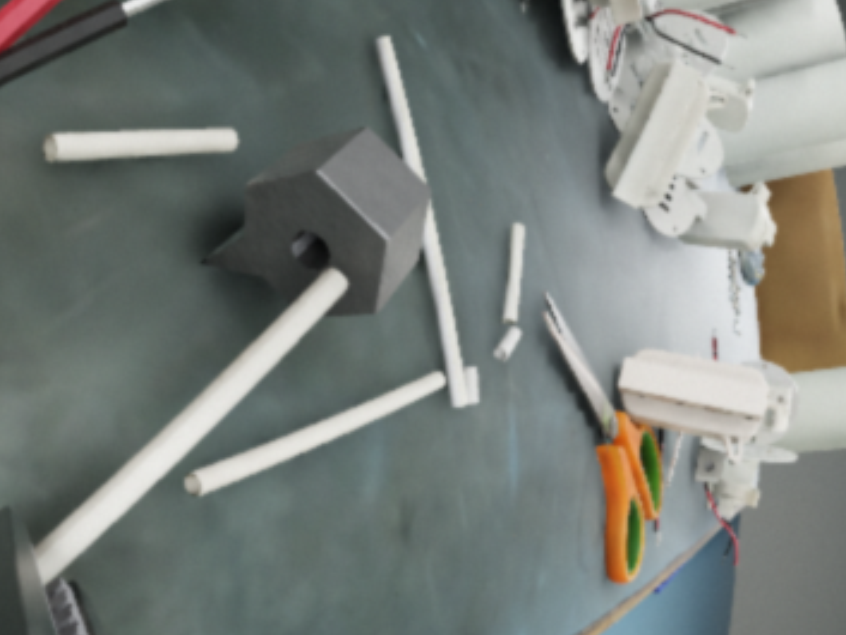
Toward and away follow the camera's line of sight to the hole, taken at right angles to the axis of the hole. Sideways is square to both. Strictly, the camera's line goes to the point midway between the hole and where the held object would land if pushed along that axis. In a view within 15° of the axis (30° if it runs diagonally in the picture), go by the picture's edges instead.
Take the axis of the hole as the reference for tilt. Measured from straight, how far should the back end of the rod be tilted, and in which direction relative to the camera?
11.2°, toward the camera
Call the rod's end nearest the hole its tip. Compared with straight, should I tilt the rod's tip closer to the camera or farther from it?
Farther from the camera.
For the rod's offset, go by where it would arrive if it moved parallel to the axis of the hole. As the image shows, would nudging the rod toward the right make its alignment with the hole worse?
Yes
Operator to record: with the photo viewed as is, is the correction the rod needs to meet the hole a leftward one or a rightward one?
Leftward
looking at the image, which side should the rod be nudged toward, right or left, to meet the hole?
left
